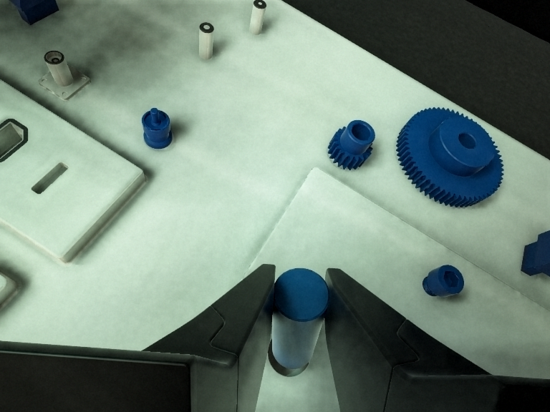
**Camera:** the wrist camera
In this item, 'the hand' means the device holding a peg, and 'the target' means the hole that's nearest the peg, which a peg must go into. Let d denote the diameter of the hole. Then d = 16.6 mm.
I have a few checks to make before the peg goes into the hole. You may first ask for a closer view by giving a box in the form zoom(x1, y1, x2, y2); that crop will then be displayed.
zoom(240, 220, 430, 410)
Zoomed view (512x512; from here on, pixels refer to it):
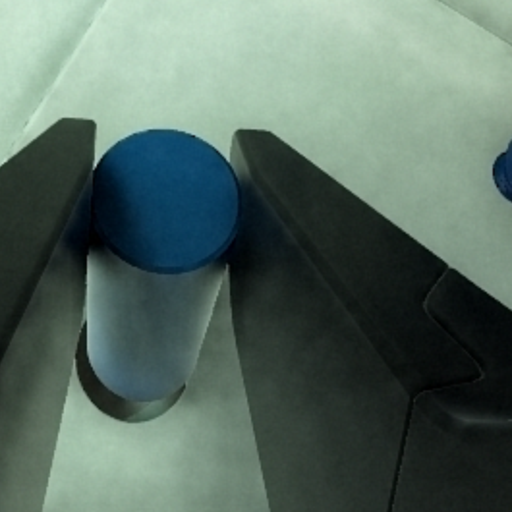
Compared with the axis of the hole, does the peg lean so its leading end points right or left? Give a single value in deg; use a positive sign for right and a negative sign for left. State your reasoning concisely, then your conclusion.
Leading end at (142, 343)
30 mm back along its center line: (154, 265)
If it were straight, that would be at (208, 329)
The difference has a component of 47.8 px left
At about 8.36 px/mm, that's 47.8 / 8.36 = 5.7 mm
Its back end leans asin(5.7 / 30) = 11° that way, so its leading end points right
Answer: 11
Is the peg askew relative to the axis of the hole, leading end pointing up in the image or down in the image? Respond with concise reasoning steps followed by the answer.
Leading end at (142, 343)
30 mm back along its center line: (154, 265)
If it were straight, that would be at (208, 329)
The difference has a component of 64.7 px up in the image
At about 9.16 px/mm, that's 64.7 / 9.16 = 7.1 mm
Its back end leans asin(7.1 / 30) = 14° that way, so its leading end points down in the image
Answer: down
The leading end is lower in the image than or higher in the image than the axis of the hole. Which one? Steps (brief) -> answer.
Leading end at (142, 343), hole at (134, 356)
Gap along the axis ≈ 3.0 mm
Pushed straight in, it lands at (137, 344)
Its miss has a component of 12.3 px up in the image
Scale that way ≈ 7.5 px/mm
Offset = 12.3 / 7.5 = 1.6 mm
Answer: higher
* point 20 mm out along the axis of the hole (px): (172, 350)
